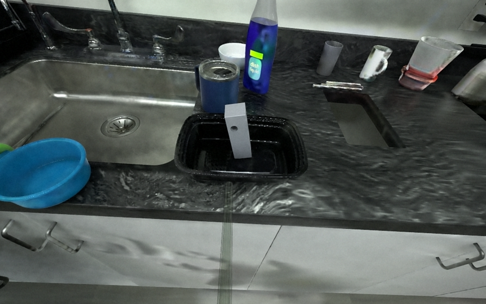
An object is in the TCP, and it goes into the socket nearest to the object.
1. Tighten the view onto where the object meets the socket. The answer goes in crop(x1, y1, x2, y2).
crop(150, 110, 280, 240)
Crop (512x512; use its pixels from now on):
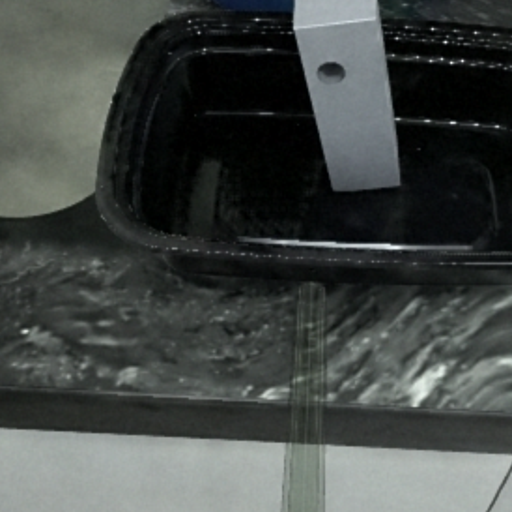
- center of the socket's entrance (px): (330, 73)

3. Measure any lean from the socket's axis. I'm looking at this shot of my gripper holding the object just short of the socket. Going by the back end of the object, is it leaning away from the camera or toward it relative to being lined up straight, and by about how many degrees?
Toward the camera, 19°
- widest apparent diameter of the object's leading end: 31 px
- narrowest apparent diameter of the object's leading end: 25 px
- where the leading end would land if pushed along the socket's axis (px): (315, 69)
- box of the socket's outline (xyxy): [316, 62, 345, 84]

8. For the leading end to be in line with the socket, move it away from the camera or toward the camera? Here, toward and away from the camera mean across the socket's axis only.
away

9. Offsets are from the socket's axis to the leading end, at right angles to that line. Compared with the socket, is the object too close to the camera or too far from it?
Too close
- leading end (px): (311, 293)
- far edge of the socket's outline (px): (330, 84)
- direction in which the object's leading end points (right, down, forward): [-0.04, -0.47, 0.88]

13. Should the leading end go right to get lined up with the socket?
yes

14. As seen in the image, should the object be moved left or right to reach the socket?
Right
